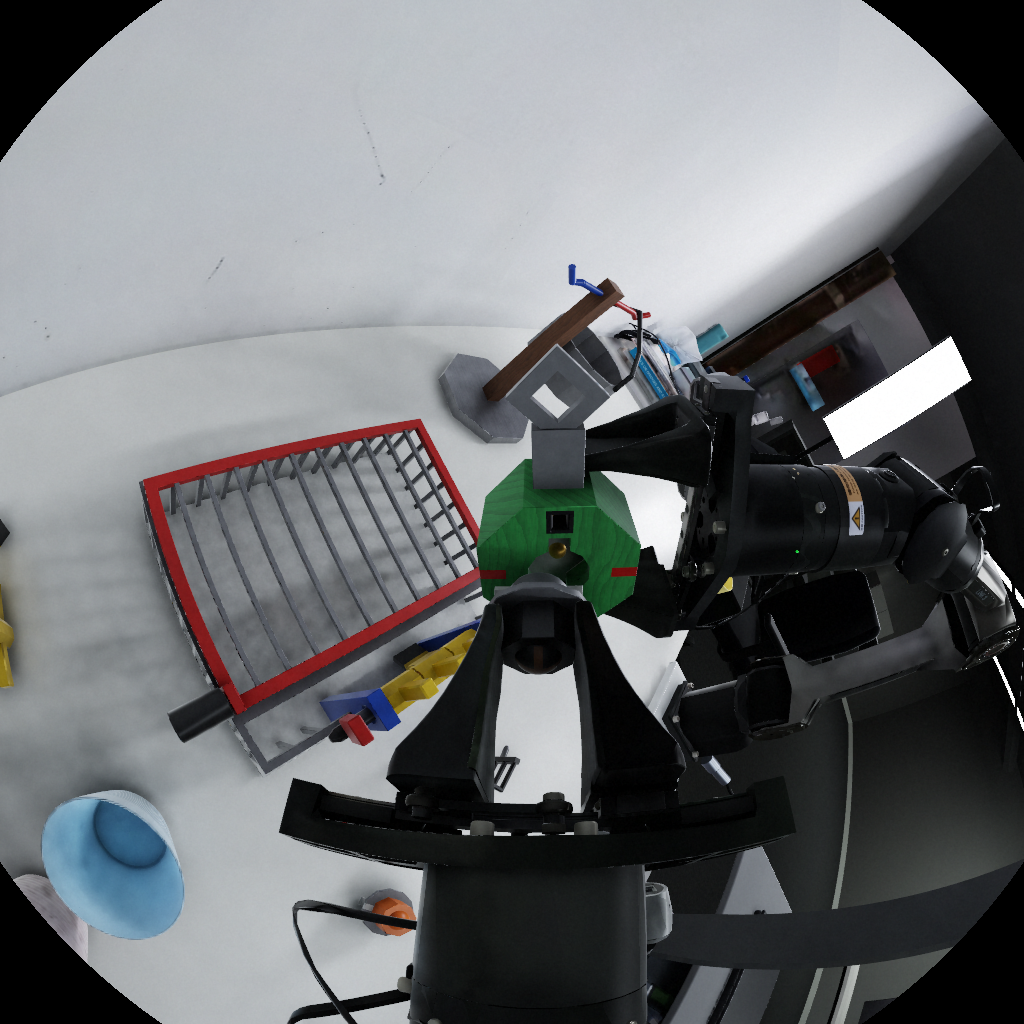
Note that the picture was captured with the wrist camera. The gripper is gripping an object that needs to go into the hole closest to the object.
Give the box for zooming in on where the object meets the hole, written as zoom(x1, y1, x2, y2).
zoom(430, 470, 670, 710)
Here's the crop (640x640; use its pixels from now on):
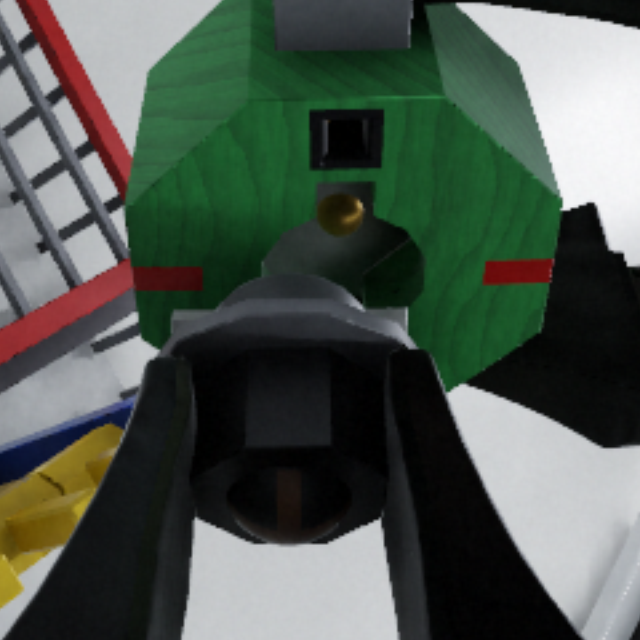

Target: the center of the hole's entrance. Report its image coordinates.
(344, 275)

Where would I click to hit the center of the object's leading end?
(289, 318)

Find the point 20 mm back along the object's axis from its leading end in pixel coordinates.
(289, 426)

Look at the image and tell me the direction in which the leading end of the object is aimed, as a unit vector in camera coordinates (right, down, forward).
[0.04, -0.64, 0.77]

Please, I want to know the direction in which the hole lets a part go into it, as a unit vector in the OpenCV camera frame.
[0.04, -0.56, 0.83]

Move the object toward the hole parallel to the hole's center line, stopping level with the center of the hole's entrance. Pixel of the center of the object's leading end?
(289, 287)

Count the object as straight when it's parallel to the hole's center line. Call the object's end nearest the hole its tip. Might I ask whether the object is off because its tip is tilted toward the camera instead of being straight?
Yes

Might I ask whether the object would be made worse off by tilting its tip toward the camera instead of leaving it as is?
Yes

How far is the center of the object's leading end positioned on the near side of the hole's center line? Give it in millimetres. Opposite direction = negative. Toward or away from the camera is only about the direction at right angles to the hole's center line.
-2.0

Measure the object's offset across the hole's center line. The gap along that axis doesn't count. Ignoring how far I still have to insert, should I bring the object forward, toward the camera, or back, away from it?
I should bring it forward.
